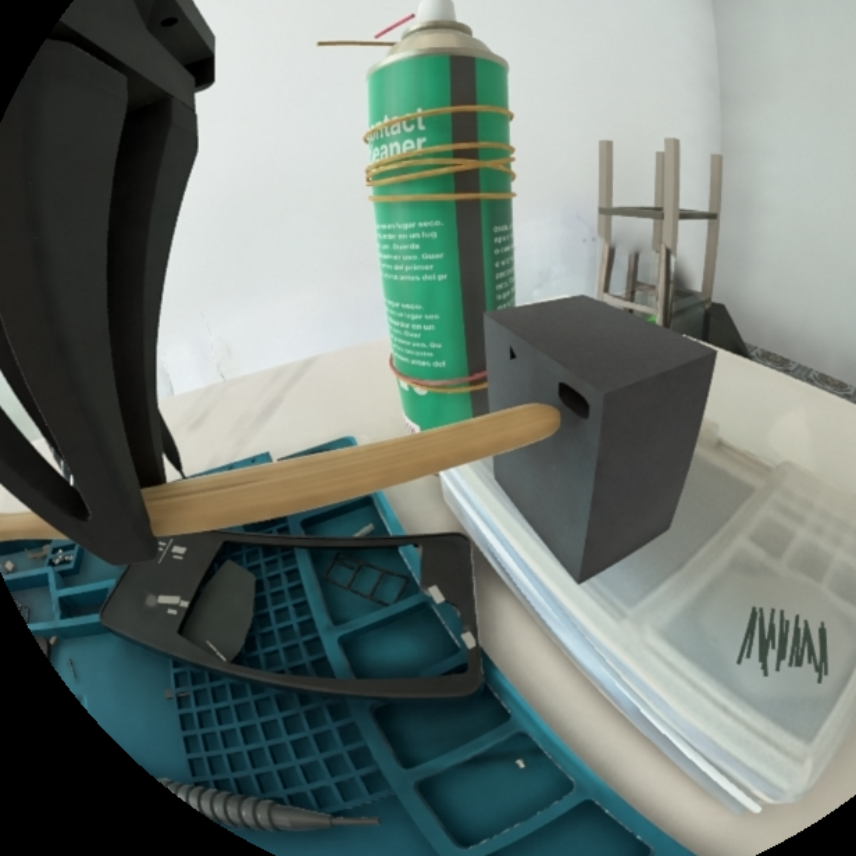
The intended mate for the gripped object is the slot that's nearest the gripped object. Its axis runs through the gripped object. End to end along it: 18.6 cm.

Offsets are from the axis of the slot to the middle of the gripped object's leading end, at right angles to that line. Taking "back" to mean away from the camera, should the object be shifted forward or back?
forward
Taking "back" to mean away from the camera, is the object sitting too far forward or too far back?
too far back
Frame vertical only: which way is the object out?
Toward the bottom
